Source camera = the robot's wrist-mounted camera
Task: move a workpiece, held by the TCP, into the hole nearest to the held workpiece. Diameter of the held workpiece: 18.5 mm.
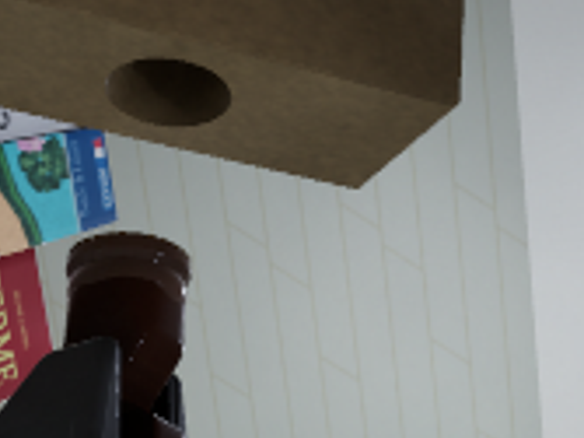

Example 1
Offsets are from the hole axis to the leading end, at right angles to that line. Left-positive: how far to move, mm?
-2.2 mm

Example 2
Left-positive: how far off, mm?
2.2 mm

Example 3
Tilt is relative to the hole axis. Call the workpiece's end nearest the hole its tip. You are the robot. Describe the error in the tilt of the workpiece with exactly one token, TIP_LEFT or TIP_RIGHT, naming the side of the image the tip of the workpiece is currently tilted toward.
TIP_LEFT

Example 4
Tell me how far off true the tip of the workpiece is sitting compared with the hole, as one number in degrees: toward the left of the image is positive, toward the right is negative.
4°

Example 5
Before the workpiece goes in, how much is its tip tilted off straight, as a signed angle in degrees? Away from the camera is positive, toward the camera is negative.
+7°

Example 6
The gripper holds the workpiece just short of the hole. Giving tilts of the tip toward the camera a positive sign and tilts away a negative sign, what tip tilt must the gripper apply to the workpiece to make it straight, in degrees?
+7°
